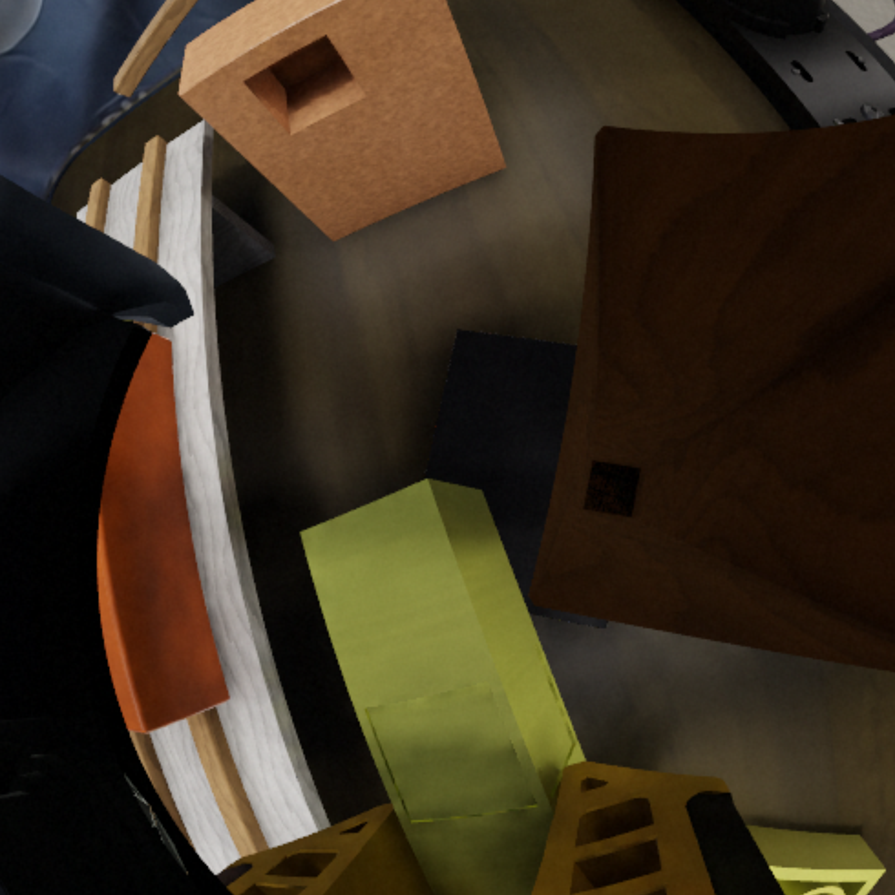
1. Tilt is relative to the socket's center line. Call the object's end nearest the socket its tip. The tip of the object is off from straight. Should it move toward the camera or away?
toward
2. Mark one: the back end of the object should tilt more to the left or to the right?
left
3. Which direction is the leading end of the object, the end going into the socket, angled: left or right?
left
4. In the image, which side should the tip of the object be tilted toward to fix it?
Right
